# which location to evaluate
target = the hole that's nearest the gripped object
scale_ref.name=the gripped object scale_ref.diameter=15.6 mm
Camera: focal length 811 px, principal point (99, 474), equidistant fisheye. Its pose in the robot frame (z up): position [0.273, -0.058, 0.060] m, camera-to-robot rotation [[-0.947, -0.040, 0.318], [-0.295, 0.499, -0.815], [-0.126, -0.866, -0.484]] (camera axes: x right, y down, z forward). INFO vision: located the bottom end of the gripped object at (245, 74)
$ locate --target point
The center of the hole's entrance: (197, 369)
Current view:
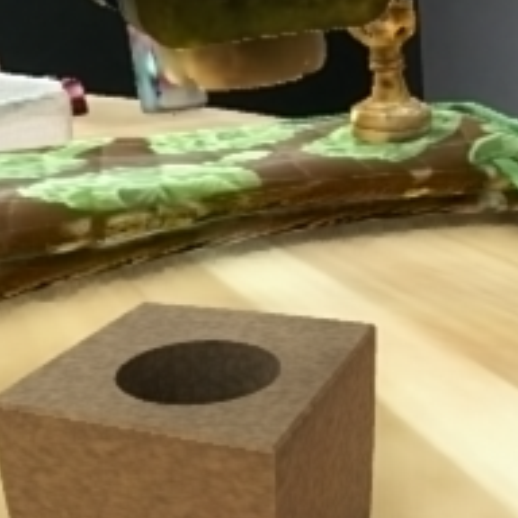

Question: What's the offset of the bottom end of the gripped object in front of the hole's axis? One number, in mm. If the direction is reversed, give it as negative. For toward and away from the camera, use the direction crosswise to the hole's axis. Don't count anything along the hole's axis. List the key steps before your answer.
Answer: Bottom at (245, 74), hole at (197, 369)
Gap along the axis ≈ 28.5 mm
Pushed straight in, it lands at (265, 349)
Its miss has a component of 16.0 px away from the viewer
Scale that way ≈ 3.61 px/mm
Offset = 16.0 / 3.61 = 4.4 mm
Final answer: -4.4
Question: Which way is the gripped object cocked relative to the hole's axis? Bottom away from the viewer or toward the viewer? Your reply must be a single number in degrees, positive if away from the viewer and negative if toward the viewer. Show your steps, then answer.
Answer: If it were straight, the gripped object would be seen about 88° from end-on
It's seen about 75° from end-on
Its back end leans 88 - 75 = 13° toward the viewer, so its bottom points away from the viewer
Final answer: 13
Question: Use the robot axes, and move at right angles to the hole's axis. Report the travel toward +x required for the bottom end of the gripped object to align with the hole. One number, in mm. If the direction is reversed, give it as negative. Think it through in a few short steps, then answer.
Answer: Move to the right ≈ -7.1 mm, along [-0.98, -0.18, 0.00]
Move away from the viewer ≈ -4.4 mm, along [0.18, -0.98, 0.00]
x: -7.1 × -0.98 + -4.4 × 0.18 = 6.2 mm
Final answer: 6.2
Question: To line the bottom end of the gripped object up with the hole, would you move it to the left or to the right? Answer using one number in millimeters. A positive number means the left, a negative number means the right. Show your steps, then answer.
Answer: Bottom at (245, 74), hole at (197, 369)
Gap along the axis ≈ 28.5 mm
Pushed straight in, it lands at (265, 349)
Its miss has a component of 69.1 px to the right
Scale that way ≈ 9.71 px/mm
Offset = 69.1 / 9.71 = 7.1 mm
Final answer: 7.1
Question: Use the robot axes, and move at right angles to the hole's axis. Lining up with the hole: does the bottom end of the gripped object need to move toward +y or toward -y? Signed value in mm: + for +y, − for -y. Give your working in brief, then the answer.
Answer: Move to the right ≈ -7.1 mm, along [-0.98, -0.18, 0.00]
Move away from the viewer ≈ -4.4 mm, along [0.18, -0.98, 0.00]
y: -7.1 × -0.18 + -4.4 × -0.98 = 5.6 mm
Final answer: 5.6
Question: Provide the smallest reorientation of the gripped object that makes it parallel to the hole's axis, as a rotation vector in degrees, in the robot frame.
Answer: [13, -1, 0]
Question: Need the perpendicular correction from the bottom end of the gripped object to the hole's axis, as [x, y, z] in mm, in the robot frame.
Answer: [6.2, 5.6, 0.0]
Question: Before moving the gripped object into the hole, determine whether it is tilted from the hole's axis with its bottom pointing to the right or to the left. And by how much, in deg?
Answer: Right, 3 deg
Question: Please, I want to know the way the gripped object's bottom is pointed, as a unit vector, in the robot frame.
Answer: [-0.01, -0.23, -0.97]
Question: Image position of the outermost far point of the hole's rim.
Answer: (198, 340)
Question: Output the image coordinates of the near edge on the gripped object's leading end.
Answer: (253, 96)
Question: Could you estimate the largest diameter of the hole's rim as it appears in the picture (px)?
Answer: 167 px
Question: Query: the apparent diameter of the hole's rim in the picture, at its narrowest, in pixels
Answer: 63 px
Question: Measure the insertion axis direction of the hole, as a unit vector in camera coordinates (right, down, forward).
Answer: [0.13, 0.87, 0.48]
